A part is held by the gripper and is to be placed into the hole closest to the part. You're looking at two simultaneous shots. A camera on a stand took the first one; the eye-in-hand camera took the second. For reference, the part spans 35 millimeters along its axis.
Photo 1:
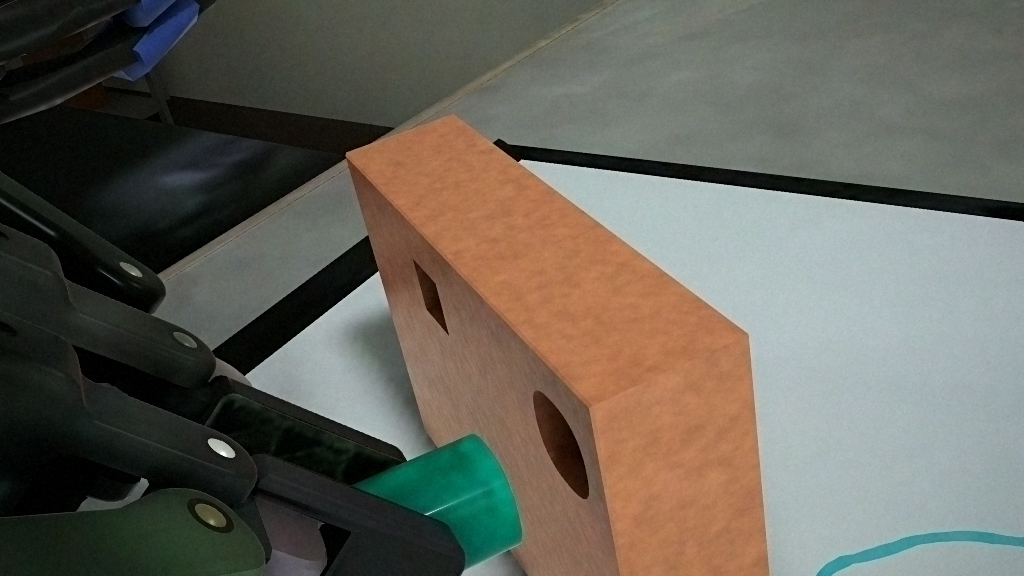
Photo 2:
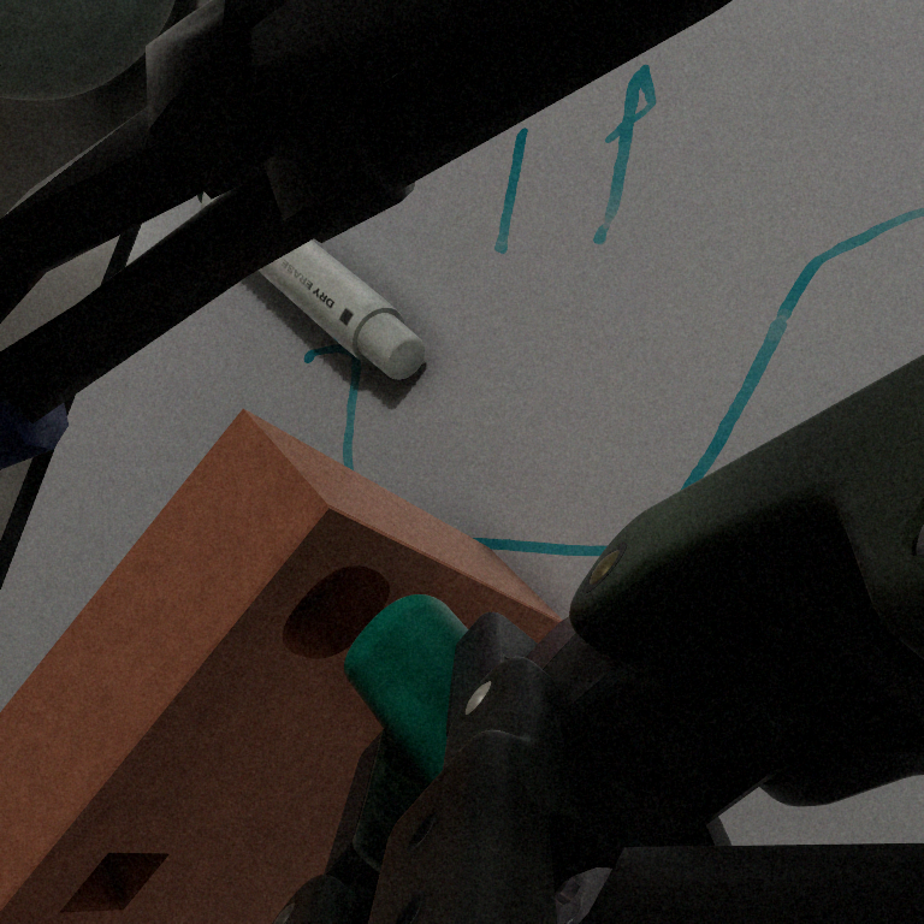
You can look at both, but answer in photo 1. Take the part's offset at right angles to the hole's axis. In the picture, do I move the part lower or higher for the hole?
Move it higher in the picture.
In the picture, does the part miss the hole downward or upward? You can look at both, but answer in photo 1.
It misses downward in the picture.
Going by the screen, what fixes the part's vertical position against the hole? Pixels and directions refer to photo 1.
Bring it higher
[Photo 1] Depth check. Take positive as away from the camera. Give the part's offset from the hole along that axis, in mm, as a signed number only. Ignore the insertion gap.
-6
